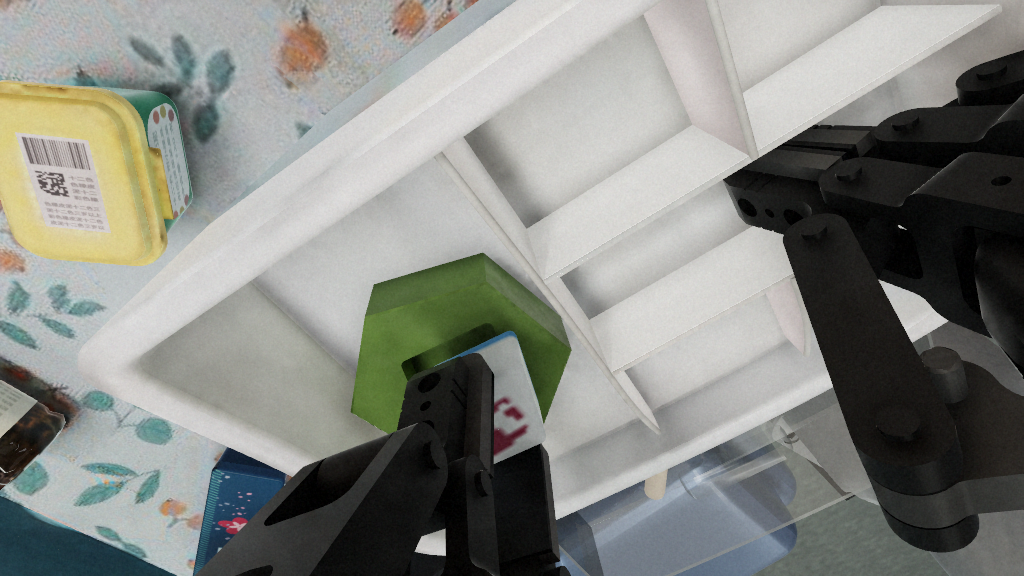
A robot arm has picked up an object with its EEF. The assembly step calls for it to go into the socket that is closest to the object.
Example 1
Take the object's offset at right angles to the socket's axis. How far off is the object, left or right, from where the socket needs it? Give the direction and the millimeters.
7 mm right

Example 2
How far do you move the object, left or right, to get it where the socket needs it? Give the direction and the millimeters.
7 mm left
